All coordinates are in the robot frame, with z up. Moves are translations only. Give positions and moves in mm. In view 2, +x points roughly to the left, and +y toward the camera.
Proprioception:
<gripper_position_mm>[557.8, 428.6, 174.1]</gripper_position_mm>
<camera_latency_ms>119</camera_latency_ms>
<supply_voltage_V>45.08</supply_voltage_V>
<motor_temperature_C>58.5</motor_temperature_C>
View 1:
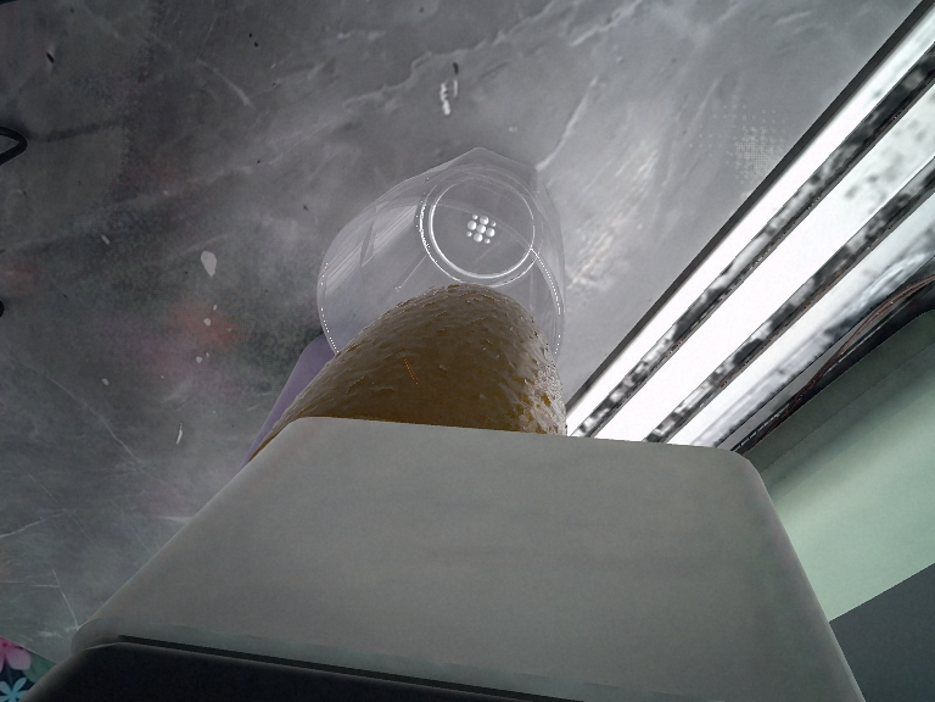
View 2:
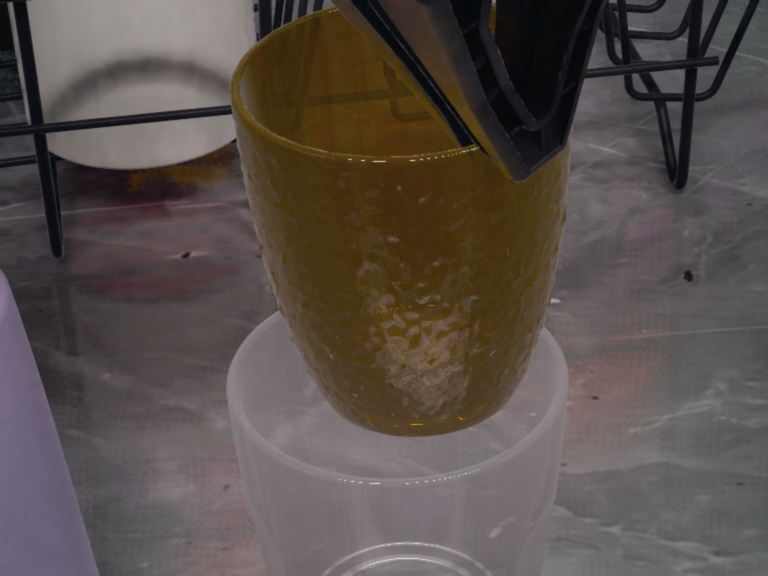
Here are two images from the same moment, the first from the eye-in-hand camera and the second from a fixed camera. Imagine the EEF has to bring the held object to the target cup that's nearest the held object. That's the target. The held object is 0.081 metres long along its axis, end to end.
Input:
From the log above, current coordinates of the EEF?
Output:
[557.8, 428.6, 174.1]
